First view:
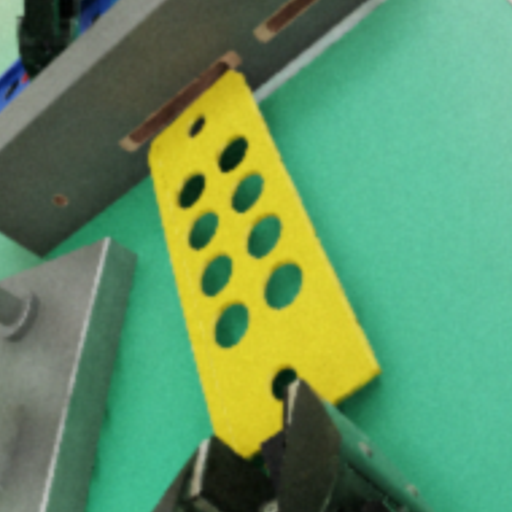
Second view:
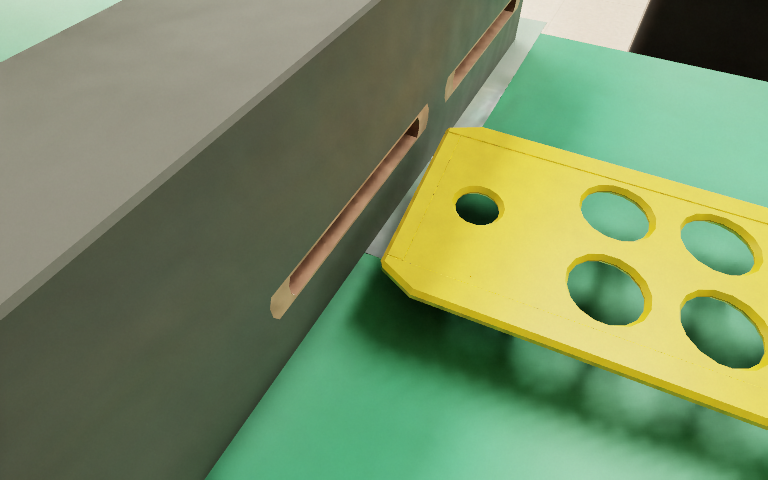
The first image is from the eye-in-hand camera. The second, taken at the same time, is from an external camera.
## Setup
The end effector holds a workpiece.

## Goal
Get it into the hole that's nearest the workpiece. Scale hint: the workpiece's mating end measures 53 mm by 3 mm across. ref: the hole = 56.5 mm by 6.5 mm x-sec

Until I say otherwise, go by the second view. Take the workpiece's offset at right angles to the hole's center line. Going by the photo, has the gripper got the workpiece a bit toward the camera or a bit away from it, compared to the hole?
A bit away from the camera, 4.6 mm.
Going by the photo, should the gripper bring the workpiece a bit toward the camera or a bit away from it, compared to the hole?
A bit toward the camera, 4.6 mm.
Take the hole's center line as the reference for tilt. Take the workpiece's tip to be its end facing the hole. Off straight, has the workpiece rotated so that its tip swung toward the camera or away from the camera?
Toward the camera
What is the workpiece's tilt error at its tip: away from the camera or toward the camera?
The tip is off by 7.2° toward the camera.
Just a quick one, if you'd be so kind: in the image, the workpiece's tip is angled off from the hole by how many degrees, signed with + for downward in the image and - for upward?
+2.1°
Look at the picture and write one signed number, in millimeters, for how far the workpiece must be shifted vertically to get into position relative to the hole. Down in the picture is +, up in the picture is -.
+5.3 mm
